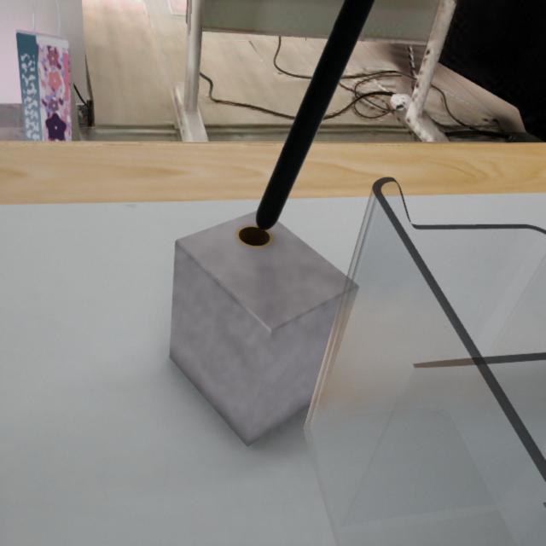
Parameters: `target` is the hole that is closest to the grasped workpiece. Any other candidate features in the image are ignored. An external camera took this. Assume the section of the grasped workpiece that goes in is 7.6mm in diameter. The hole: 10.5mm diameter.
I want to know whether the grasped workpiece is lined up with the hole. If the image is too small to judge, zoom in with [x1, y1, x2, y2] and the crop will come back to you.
[200, 150, 320, 270]
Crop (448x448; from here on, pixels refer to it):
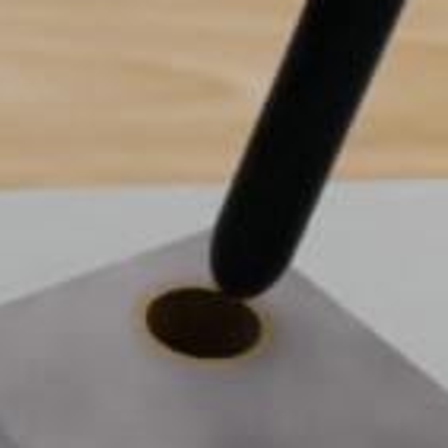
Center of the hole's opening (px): (203, 322)
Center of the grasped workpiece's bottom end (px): (231, 294)
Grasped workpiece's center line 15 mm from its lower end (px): (289, 156)
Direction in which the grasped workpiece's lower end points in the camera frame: [-0.34, 0.73, 0.59]
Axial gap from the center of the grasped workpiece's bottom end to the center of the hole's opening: 3 mm
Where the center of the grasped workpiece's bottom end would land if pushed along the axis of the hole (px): (226, 323)
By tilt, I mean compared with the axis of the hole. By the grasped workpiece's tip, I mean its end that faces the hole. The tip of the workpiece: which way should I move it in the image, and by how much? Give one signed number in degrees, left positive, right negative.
-11°
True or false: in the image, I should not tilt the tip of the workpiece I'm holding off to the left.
True
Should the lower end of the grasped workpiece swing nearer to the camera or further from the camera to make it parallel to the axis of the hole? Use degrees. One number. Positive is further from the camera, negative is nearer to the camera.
2
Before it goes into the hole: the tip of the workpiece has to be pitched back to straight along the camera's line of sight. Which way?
Away from the lens
